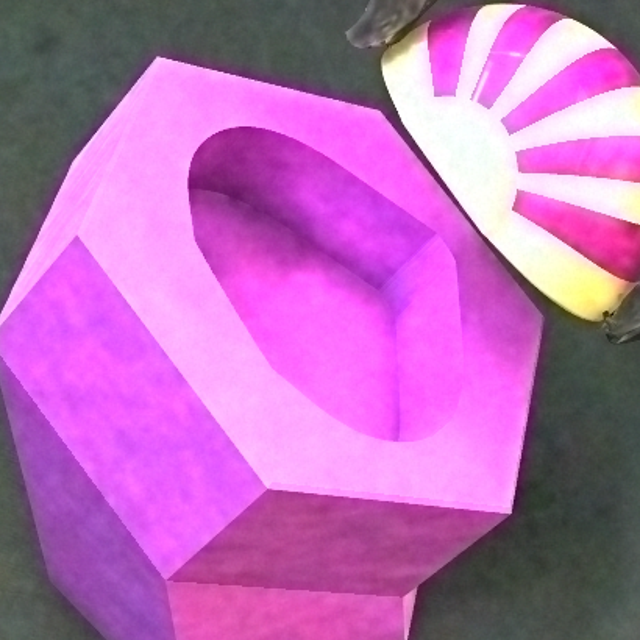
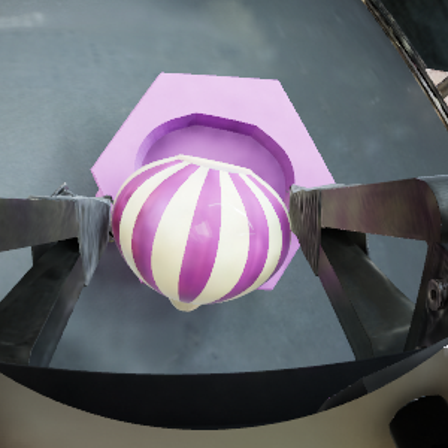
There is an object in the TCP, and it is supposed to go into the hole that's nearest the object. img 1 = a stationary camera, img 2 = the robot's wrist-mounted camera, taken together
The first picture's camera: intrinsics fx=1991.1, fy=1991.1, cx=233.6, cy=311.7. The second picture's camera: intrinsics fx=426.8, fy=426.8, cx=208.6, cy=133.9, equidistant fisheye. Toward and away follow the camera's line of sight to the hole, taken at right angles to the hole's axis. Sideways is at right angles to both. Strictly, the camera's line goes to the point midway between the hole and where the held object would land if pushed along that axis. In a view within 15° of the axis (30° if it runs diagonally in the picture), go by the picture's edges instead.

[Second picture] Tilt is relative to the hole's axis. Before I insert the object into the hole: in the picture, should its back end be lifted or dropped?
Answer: Lifted

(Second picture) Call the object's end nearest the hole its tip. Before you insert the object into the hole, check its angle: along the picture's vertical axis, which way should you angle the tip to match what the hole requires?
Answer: Down

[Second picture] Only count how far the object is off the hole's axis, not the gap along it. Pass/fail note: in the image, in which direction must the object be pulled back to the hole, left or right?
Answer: Right

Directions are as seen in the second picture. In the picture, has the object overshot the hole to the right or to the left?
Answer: It has overshot to the left.

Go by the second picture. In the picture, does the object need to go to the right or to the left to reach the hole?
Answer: It needs to go to the right.

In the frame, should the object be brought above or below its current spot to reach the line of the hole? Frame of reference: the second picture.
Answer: Above
